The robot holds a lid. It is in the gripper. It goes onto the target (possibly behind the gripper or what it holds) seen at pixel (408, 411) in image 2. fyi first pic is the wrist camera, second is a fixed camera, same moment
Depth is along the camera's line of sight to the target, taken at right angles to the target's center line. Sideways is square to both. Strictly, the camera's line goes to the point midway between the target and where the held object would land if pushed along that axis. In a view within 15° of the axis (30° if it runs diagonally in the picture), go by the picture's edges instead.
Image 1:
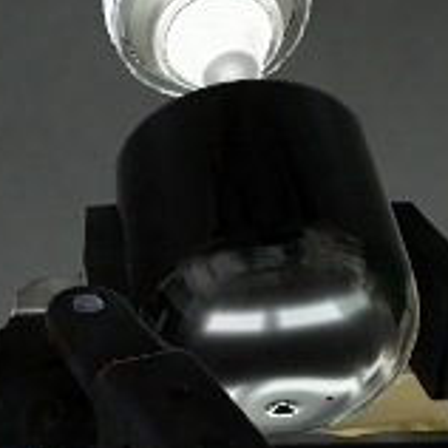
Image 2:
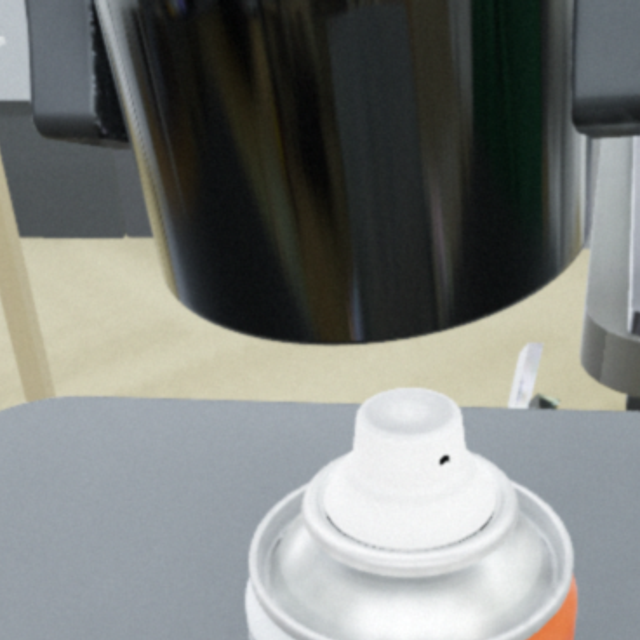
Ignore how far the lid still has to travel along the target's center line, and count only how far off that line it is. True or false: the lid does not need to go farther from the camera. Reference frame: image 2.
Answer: False
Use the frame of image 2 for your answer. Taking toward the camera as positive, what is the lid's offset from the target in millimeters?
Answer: 4 mm
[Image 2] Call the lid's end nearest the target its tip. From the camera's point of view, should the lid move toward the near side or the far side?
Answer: Toward the far side.
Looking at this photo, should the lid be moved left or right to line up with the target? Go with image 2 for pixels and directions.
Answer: It should be moved right.
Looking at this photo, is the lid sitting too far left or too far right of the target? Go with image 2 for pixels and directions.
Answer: It's sitting too far left.
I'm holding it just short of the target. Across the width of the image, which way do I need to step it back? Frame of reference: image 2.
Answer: To the right.
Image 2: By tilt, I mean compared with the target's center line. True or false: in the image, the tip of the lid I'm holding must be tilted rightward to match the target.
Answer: False
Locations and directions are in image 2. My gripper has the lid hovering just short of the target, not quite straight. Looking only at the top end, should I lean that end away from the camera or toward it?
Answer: Away from the camera.
